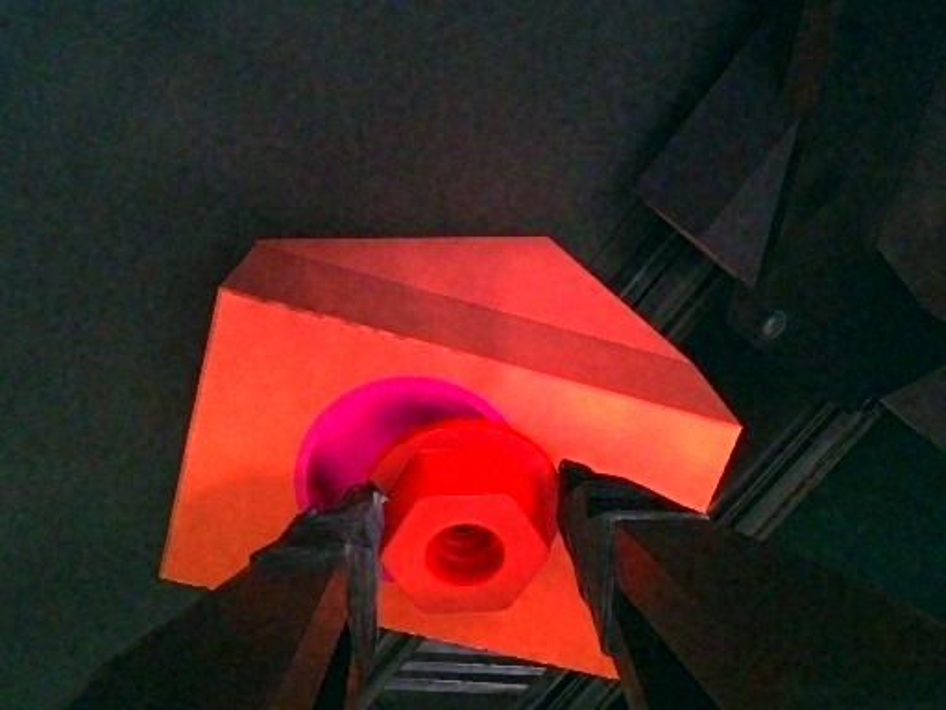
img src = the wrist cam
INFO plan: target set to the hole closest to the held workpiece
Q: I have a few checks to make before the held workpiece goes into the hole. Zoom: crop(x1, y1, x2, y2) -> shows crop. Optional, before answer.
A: crop(150, 140, 720, 710)
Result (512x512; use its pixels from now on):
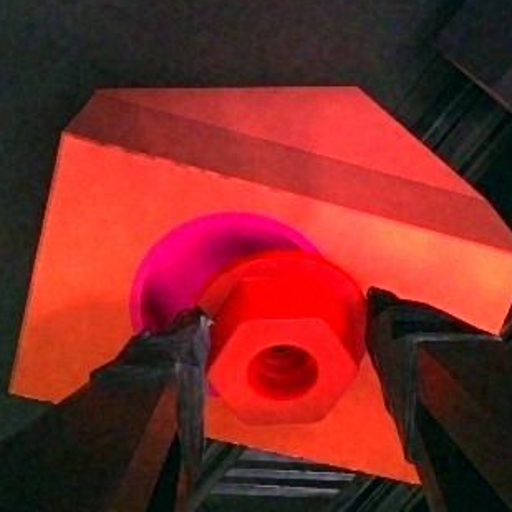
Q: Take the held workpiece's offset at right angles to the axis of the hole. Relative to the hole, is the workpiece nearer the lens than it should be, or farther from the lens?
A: Nearer
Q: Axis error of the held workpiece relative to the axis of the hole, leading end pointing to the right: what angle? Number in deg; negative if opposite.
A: -1
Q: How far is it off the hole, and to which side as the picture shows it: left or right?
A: 8.9 mm to the right
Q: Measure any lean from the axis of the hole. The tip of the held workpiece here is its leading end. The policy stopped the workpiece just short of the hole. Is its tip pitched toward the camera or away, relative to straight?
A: Its tip is pitched toward the camera.
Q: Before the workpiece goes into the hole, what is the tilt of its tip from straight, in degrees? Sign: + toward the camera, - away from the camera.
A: +9°
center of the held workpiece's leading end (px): [279, 325]
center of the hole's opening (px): [234, 309]
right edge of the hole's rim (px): [327, 309]
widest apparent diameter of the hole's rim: 187 px
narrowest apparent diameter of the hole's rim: 166 px
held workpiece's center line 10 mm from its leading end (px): [281, 360]
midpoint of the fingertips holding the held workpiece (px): [289, 315]
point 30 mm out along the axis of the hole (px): [229, 394]
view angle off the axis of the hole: 28°
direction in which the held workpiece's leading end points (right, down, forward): [-0.05, -0.48, 0.88]
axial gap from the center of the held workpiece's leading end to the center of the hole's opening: 11.4 mm
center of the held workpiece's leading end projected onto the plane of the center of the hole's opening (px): [278, 297]
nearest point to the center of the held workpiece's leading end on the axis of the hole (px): [232, 338]
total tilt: 9°
